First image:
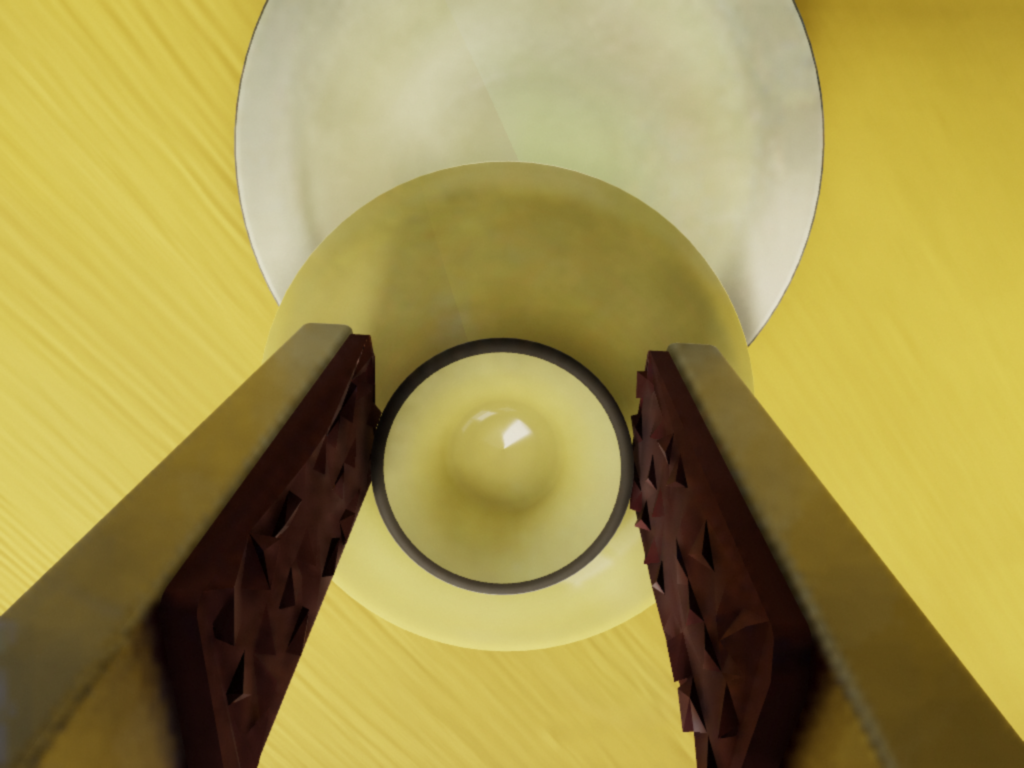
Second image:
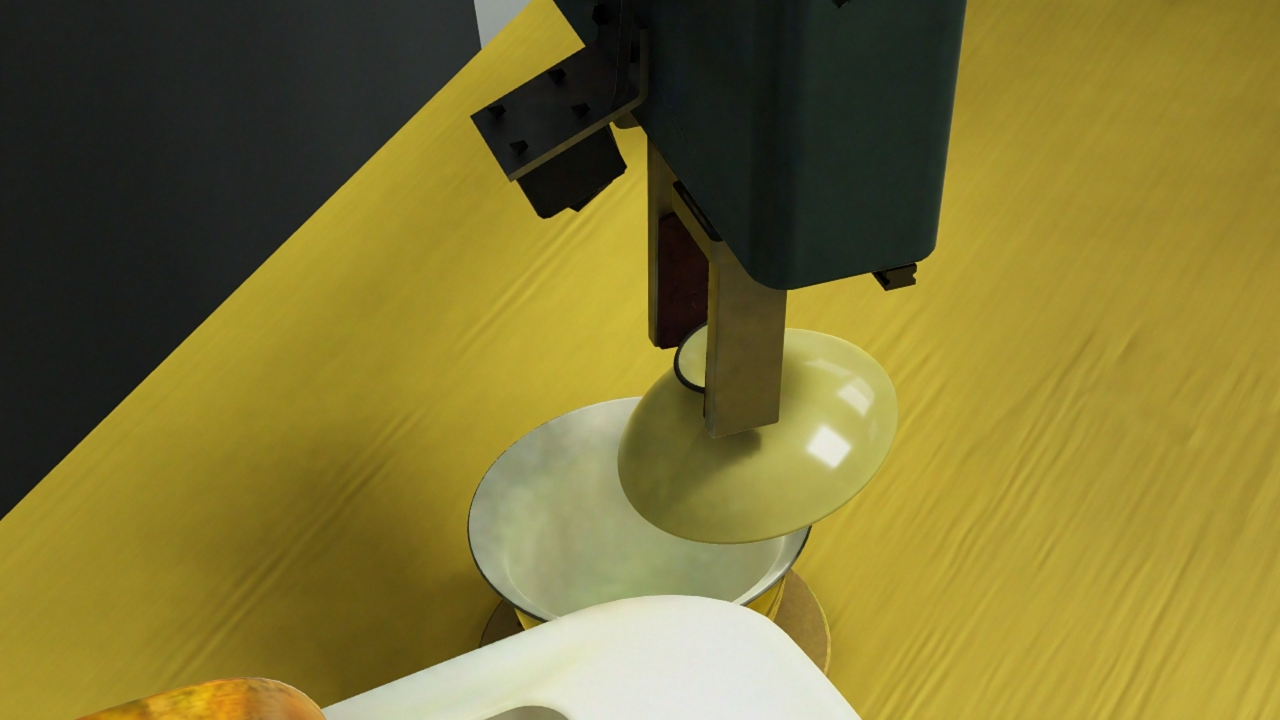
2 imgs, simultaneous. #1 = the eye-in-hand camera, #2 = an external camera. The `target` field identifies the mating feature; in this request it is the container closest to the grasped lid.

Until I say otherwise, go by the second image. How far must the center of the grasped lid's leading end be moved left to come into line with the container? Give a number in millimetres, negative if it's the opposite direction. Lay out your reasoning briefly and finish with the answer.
Leading end at (757, 436), container at (640, 509)
Gap along the axis ≈ 12.8 mm
Pushed straight in, it lands at (760, 472)
Its miss has a component of 123.2 px right
Scale that way ≈ 3.84 px/mm
Offset = 123.2 / 3.84 = 32.1 mm
Answer: 32.1
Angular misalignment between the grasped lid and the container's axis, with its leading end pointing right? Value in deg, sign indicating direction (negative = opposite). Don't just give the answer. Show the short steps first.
Leading end at (757, 436)
10 mm back along its center line: (747, 409)
If it were straight, that would be at (754, 407)
The difference has a component of 7.5 px left
At about 3.91 px/mm, that's 7.5 / 3.91 = 1.9 mm
Its rear end leans asin(1.9 / 10) = 11° that way, so its leading end points right
Answer: 11
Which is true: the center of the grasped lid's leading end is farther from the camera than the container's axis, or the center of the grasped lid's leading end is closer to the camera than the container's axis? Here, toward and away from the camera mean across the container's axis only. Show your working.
Leading end at (757, 436), container at (640, 509)
Gap along the axis ≈ 12.8 mm
Pushed straight in, it lands at (760, 472)
Its miss has a component of 24.0 px farther from the camera
Scale that way ≈ 2.6 px/mm
Offset = 24.0 / 2.6 = 9.2 mm
Answer: farther
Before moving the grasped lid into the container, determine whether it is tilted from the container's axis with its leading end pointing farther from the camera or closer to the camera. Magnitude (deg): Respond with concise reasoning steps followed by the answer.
If it were straight, the grasped lid would be seen about 49° from end-on
It's seen about 46° from end-on
Its rear end leans 49 - 46 = 3° closer to the camera, so its leading end points farther from the camera
Answer: farther, 3 deg
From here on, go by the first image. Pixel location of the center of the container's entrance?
(525, 185)
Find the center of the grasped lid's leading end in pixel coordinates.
(506, 416)
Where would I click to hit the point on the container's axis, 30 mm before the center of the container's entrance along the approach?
(524, 195)
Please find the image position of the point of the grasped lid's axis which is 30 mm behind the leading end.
(502, 468)
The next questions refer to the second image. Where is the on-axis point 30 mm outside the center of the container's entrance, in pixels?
(629, 422)
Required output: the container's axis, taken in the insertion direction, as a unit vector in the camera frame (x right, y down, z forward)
[0.09, 0.77, 0.63]
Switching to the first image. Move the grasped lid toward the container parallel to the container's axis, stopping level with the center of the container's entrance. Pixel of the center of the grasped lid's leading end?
(508, 388)
